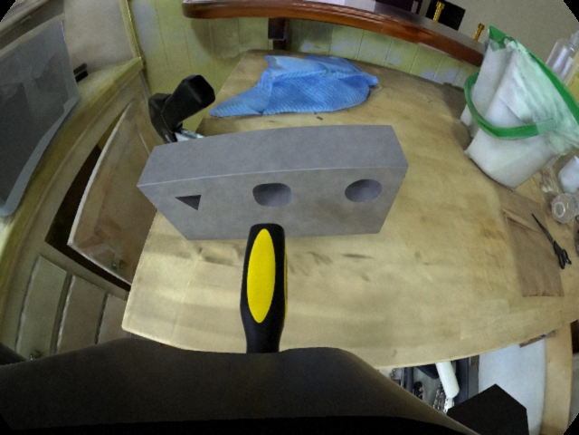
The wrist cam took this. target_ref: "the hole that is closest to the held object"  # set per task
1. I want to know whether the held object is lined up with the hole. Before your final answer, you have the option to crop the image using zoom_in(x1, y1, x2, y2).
zoom_in(130, 110, 430, 410)
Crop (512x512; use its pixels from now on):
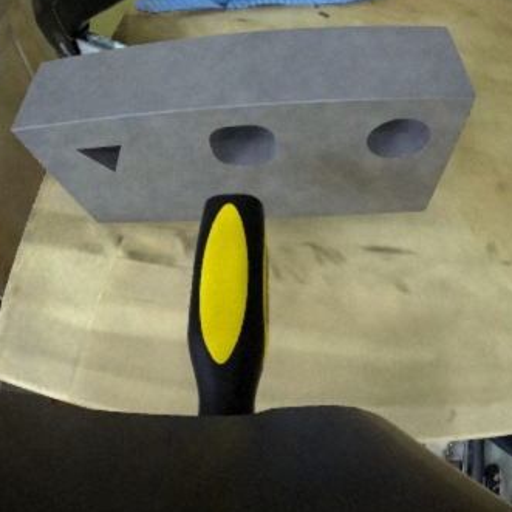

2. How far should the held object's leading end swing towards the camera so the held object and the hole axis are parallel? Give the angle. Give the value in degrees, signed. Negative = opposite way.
0

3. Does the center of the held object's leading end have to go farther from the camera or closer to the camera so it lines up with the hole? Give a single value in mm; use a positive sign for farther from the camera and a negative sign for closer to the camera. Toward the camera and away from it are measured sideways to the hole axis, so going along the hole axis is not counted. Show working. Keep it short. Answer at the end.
Leading end at (235, 203), hole at (243, 146)
Gap along the axis ≈ 28.9 mm
Pushed straight in, it lands at (239, 142)
Its miss has a component of 3.9 px closer to the camera
Scale that way ≈ 1.39 px/mm
Offset = 3.9 / 1.39 = 2.8 mm
=> 2.8

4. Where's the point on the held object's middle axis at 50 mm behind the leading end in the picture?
(229, 333)

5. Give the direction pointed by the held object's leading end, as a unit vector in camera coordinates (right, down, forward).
[0.01, -0.86, 0.52]

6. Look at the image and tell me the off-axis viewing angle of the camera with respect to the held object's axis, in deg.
62 degrees

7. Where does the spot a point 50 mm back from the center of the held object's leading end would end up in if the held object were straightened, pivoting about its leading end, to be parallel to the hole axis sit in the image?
(229, 333)
